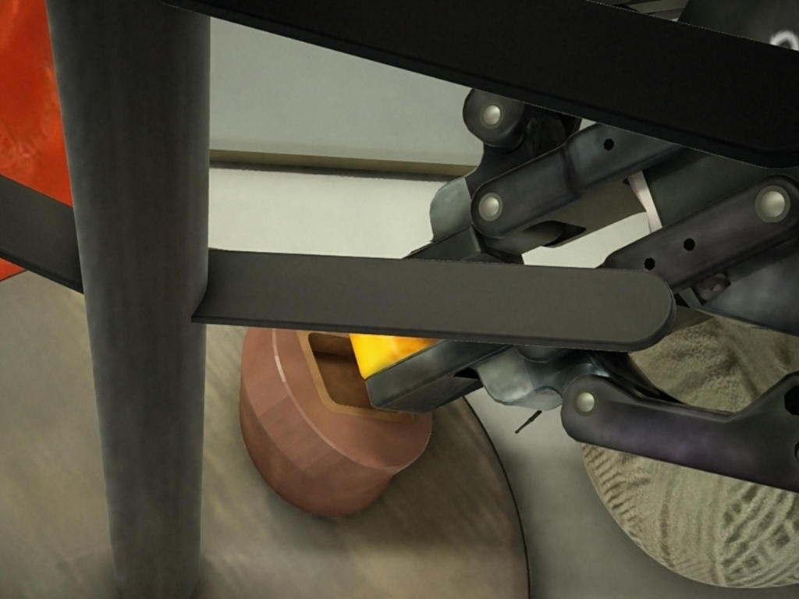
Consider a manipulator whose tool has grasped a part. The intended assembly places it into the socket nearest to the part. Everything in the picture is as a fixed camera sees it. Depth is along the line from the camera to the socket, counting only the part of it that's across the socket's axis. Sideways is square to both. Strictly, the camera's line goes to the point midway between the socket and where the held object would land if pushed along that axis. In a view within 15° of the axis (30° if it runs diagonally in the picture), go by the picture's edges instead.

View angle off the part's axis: 48°
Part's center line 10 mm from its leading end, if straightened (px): (415, 335)
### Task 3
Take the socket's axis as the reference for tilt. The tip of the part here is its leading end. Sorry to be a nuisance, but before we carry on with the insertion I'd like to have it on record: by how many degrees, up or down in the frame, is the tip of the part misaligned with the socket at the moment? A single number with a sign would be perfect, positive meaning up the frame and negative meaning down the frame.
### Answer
+3°
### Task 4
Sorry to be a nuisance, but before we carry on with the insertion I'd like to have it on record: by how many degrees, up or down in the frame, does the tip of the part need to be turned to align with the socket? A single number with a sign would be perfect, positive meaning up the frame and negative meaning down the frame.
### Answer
-3°
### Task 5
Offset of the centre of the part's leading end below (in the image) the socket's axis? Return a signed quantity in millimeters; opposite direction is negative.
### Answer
0.7
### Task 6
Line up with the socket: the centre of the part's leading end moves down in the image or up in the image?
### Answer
Up
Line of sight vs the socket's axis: 53°
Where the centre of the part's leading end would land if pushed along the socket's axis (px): (358, 375)
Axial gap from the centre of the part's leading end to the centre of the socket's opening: 9.2 mm
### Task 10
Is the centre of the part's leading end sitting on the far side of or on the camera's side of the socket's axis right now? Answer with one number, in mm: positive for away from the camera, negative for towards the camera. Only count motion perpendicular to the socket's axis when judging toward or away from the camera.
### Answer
0.2
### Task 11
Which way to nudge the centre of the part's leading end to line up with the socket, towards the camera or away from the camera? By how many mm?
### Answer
0.2 mm towards
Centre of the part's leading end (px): (385, 356)
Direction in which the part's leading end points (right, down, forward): [-0.64, 0.41, 0.65]
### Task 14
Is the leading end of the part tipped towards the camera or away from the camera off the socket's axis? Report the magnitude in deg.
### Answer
6° away
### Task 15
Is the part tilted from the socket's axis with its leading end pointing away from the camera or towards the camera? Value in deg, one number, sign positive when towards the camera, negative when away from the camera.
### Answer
-6
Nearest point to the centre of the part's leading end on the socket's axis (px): (382, 354)
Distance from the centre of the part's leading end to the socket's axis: 0.7 mm
